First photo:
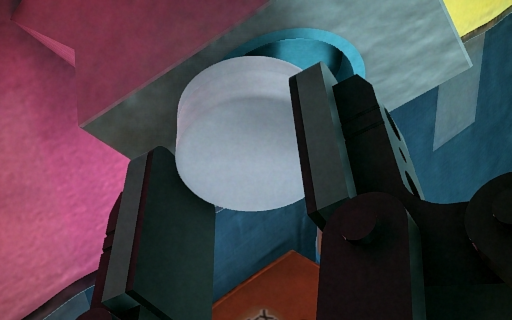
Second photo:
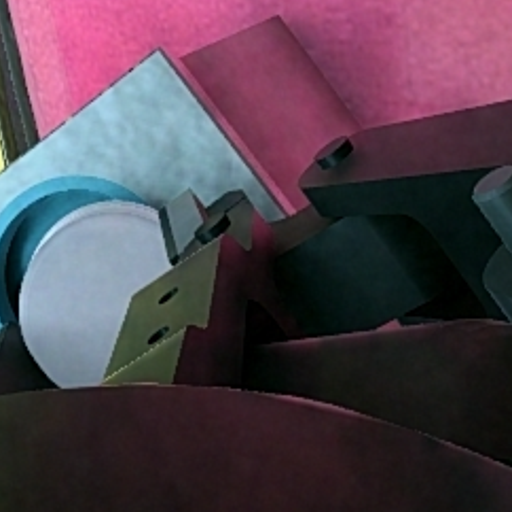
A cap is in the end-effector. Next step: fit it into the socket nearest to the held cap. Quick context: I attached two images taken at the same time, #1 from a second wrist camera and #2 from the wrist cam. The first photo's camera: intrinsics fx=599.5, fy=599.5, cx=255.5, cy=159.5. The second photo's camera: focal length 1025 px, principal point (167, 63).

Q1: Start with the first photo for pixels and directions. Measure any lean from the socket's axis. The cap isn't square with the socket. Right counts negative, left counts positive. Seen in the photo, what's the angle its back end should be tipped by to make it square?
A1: -8°

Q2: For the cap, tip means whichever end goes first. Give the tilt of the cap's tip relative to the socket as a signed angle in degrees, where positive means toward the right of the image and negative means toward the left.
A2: +8°

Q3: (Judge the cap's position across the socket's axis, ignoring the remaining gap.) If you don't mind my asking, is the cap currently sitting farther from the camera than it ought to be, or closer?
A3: closer

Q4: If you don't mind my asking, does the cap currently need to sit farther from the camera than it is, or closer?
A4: farther

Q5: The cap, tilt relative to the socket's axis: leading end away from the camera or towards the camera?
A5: Away

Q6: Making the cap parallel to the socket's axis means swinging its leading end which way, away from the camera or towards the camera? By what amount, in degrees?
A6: Towards, 8 deg
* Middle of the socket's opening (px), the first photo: (283, 96)
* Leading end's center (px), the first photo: (252, 115)
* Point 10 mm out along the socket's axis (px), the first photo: (293, 128)
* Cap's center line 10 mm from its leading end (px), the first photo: (253, 147)
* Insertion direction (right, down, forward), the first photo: [-0.21, -0.77, 0.60]
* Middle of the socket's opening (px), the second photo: (77, 280)
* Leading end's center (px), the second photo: (115, 290)
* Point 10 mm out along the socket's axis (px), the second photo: (63, 287)
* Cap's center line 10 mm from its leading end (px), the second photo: (114, 302)
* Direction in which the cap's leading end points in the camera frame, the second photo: [-0.03, 0.00, 1.00]
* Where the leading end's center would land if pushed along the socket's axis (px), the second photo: (121, 285)
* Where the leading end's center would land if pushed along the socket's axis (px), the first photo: (246, 96)

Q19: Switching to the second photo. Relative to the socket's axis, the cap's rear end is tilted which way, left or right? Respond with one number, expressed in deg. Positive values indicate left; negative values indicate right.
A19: -10

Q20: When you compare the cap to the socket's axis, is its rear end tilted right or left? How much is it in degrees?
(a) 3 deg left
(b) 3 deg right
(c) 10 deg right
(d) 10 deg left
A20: c
